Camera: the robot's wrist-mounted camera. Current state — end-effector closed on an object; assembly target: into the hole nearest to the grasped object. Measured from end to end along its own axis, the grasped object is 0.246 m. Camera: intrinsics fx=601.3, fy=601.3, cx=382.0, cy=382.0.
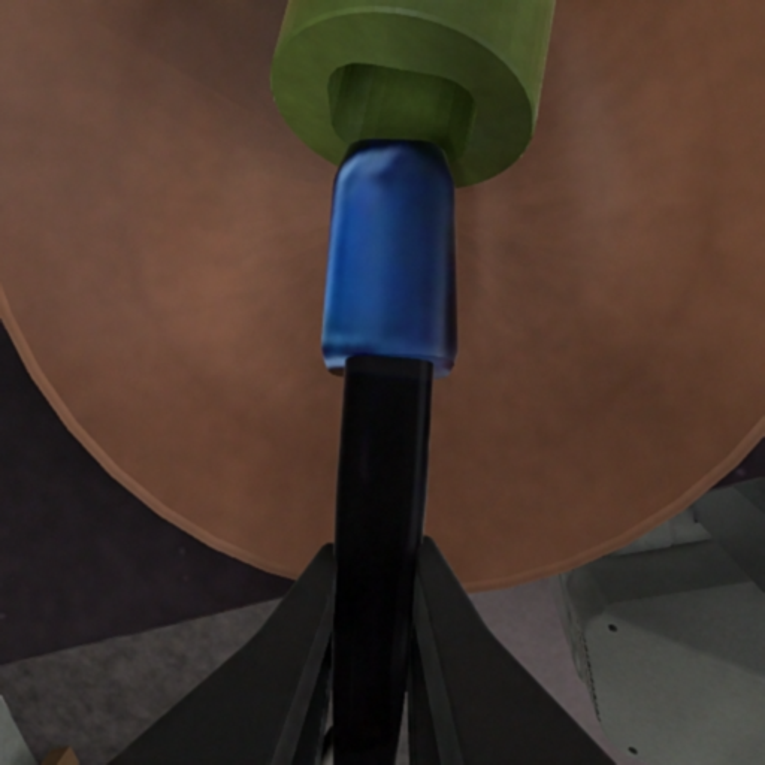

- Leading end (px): x=394, y=159
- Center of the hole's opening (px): x=400, y=119
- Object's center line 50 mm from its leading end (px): x=388, y=402
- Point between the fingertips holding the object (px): x=376, y=565
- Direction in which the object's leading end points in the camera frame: [0.03, -0.98, 0.19]
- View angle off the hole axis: 54.8°
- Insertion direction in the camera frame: [0.19, -0.96, 0.20]
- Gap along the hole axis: 4.7 mm
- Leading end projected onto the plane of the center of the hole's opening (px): x=398, y=139

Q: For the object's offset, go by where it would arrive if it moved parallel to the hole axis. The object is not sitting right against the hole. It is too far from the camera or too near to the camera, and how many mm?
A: Too far from the camera, by 6.6 mm.

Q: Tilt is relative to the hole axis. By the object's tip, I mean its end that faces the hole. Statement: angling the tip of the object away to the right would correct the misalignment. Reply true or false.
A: true

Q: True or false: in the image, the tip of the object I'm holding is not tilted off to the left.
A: False
